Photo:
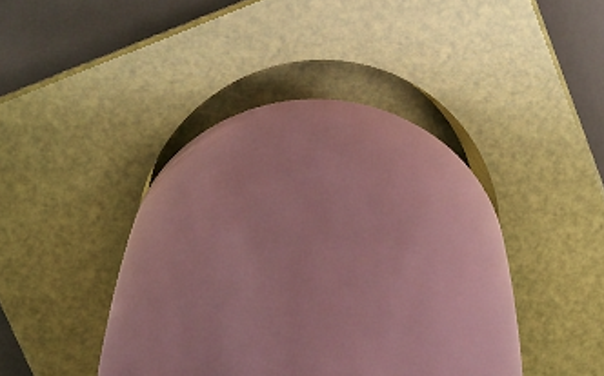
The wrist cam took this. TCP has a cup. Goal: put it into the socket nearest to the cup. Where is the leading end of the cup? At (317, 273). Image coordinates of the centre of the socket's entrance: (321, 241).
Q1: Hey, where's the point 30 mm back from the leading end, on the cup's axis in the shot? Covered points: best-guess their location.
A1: (313, 353)

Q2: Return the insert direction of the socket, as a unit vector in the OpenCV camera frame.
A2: [-0.11, -0.10, 0.99]

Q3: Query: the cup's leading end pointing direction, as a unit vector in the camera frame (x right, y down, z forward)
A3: [-0.01, -0.32, 0.95]

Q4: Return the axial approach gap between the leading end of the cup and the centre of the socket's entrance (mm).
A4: 11 mm

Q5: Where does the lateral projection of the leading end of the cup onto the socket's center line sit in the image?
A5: (325, 255)

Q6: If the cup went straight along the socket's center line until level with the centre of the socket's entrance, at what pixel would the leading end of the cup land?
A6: (313, 259)

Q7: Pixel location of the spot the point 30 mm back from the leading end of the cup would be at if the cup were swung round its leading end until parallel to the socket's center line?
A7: (329, 319)

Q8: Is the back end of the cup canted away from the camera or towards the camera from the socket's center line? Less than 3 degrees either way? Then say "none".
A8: away

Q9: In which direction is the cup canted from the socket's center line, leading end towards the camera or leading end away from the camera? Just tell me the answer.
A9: towards

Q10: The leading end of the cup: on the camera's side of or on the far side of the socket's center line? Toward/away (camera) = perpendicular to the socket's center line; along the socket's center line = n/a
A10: far side

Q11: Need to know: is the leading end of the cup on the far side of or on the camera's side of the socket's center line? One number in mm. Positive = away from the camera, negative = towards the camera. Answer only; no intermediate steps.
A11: +3

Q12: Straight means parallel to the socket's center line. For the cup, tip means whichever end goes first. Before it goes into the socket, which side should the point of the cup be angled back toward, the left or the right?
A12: It should be angled back toward the left.
